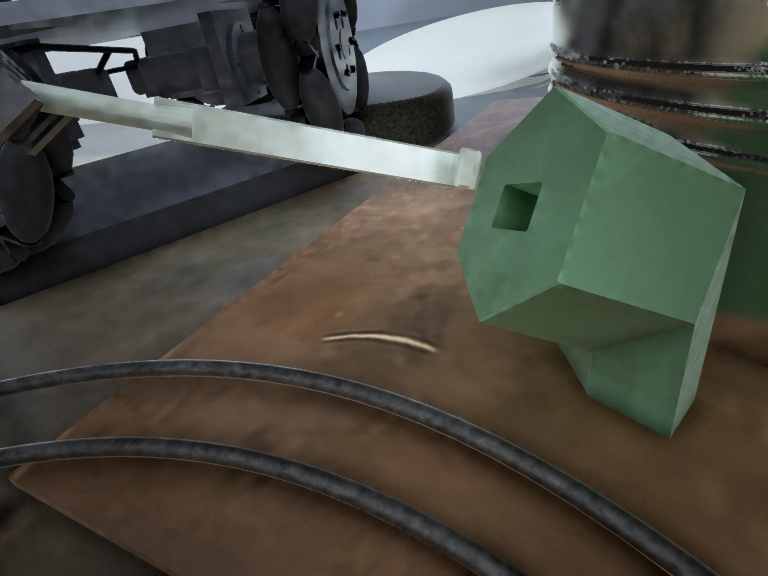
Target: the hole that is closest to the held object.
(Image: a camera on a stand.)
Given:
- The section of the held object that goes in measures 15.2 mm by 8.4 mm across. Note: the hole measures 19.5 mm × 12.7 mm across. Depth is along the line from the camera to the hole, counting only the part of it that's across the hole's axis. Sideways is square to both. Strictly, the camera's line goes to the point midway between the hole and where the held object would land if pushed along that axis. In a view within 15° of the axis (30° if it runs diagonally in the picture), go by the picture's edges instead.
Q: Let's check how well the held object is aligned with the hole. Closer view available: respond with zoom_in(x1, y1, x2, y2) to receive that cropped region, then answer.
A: zoom_in(240, 0, 680, 440)
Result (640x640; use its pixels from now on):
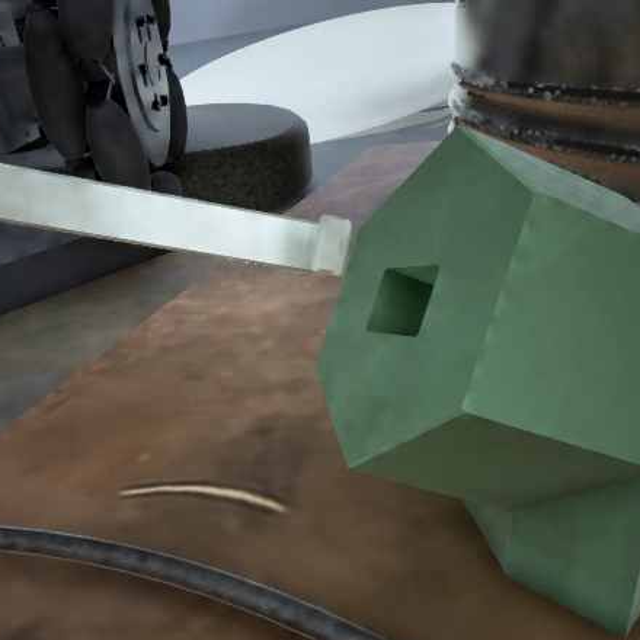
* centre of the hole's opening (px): [400, 300]
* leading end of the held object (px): [339, 249]
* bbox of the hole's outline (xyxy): [365, 264, 441, 337]
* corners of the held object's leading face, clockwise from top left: [330, 224], [360, 221], [349, 277], [320, 274]
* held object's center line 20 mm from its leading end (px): [221, 228]
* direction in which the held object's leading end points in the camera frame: [0.96, 0.10, 0.24]
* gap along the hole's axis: 18 mm
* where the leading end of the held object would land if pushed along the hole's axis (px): [432, 283]
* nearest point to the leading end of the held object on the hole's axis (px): [312, 270]
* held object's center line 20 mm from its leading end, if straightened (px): [226, 208]
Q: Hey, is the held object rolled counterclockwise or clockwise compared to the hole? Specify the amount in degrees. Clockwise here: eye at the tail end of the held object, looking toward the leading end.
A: clockwise, 3°
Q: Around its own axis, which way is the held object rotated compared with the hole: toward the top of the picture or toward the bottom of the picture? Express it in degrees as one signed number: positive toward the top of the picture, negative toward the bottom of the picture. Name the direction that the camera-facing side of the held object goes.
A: -3
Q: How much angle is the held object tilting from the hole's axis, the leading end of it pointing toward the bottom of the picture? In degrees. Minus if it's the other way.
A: -9
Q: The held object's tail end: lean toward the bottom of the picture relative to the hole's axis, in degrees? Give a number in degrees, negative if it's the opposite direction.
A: 9
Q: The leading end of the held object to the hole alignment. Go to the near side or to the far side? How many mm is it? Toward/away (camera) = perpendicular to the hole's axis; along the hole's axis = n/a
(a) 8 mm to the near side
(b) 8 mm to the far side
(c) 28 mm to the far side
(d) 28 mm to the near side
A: b
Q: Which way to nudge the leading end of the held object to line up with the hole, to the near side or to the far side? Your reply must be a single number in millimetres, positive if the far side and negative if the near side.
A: 8
